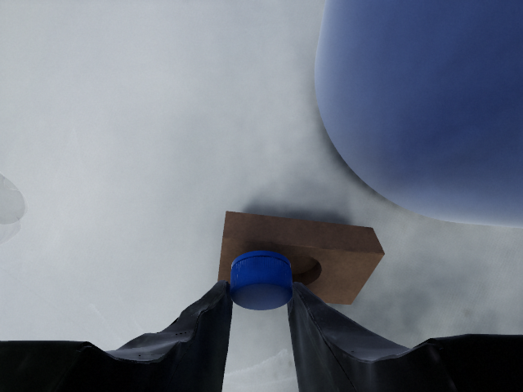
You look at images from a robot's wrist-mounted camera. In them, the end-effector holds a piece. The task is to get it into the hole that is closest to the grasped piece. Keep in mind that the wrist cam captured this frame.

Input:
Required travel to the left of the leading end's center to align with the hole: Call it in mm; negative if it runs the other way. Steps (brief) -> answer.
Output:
Leading end at (261,267), hole at (295,271)
Gap along the axis ≈ 12.3 mm
Pushed straight in, it lands at (260,248)
Its miss has a component of 32.5 px to the left
Scale that way ≈ 1.82 px/mm
Offset = 32.5 / 1.82 = 17.9 mm
Answer: -17.9

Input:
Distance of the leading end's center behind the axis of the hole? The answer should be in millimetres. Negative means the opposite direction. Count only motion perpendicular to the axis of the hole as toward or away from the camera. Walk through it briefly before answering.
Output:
Leading end at (261,267), hole at (295,271)
Gap along the axis ≈ 12.3 mm
Pushed straight in, it lands at (260,248)
Its miss has a component of 25.9 px toward the viewer
Scale that way ≈ 1.17 px/mm
Offset = 25.9 / 1.17 = 22.1 mm
Answer: -22.1

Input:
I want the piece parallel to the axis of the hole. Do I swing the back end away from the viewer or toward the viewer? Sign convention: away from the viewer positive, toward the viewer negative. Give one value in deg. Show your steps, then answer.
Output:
Leading end at (261,267)
10 mm back along its center line: (261,286)
If it were straight, that would be at (261,285)
The difference has a component of 1.5 px away from the viewer
At about 1.28 px/mm, that's 1.5 / 1.28 = 1.2 mm
Its back end leans asin(1.2 / 10) = 7° that way, so its leading end points toward the viewer
Answer: -7
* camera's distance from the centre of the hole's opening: 16.5 cm
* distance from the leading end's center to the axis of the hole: 28.5 mm
